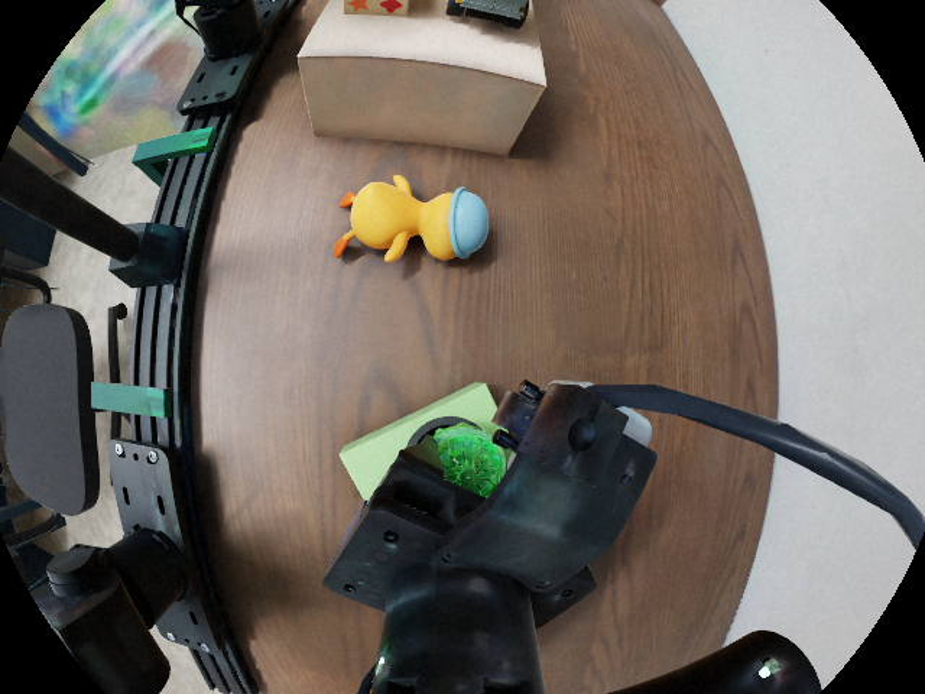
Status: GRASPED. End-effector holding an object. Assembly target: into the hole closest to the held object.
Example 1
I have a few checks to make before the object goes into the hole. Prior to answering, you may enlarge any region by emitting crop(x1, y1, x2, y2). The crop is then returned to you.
crop(380, 380, 530, 530)
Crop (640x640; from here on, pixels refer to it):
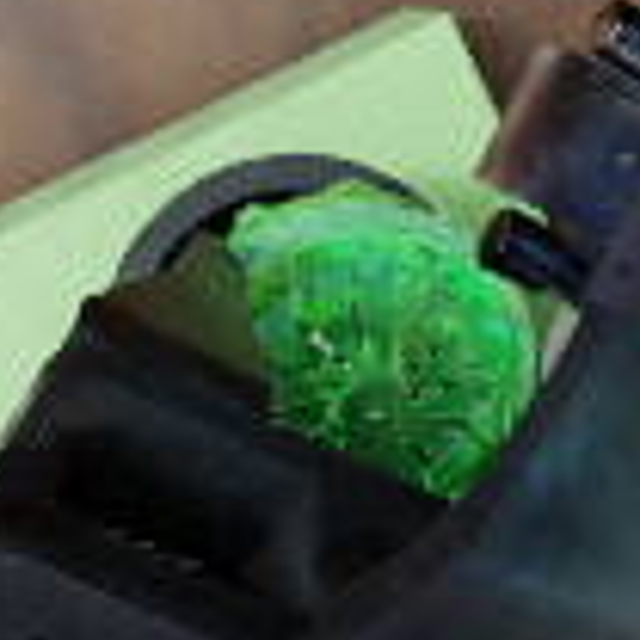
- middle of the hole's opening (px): (295, 343)
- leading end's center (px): (337, 332)
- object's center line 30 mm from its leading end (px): (371, 402)
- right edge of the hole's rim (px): (449, 334)
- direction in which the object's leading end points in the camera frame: [-0.16, 0.00, 0.99]
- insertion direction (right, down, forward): [-0.21, 0.08, 0.97]
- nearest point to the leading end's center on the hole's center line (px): (314, 369)
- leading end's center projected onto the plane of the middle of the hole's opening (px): (317, 309)
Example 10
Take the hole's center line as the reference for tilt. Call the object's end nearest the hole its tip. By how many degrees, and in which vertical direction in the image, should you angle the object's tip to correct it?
5° down
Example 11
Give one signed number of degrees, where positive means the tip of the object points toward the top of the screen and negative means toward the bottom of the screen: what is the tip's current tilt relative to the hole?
5
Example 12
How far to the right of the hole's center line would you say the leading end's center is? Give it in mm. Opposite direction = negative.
4
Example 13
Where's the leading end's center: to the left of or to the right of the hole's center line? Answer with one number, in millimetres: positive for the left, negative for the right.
-4
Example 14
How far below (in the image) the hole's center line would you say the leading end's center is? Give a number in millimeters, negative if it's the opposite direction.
-6
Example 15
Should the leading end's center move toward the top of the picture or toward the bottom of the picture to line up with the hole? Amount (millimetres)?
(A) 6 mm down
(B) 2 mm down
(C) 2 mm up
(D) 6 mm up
A
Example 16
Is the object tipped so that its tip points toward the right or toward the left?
Its tip points toward the right.
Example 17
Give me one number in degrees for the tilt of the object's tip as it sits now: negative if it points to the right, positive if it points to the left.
-3°
